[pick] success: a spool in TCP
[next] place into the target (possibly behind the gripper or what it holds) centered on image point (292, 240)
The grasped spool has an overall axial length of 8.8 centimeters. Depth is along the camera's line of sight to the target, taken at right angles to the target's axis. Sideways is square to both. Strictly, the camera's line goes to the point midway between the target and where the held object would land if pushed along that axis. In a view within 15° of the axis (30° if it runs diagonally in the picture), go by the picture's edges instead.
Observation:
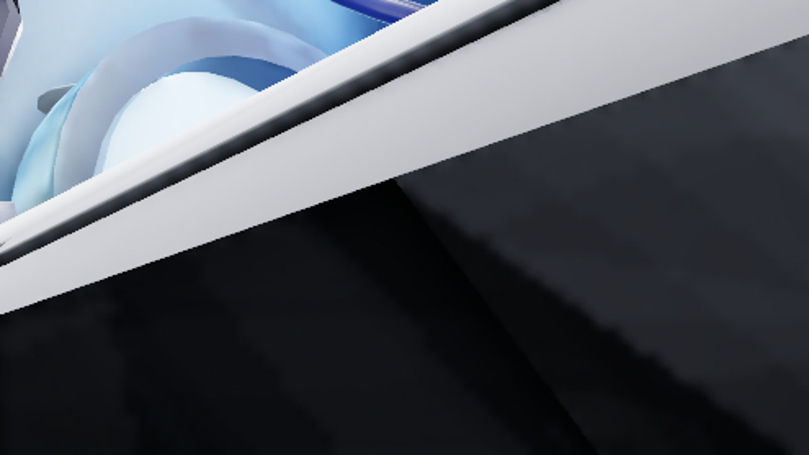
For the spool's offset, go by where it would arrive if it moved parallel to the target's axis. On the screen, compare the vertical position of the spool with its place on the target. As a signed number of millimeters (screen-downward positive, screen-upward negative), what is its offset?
+2.4 mm

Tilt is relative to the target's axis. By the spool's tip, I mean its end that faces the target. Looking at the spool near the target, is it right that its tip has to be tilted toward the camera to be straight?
No

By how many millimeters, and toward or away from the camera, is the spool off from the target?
21.2 mm toward the camera.
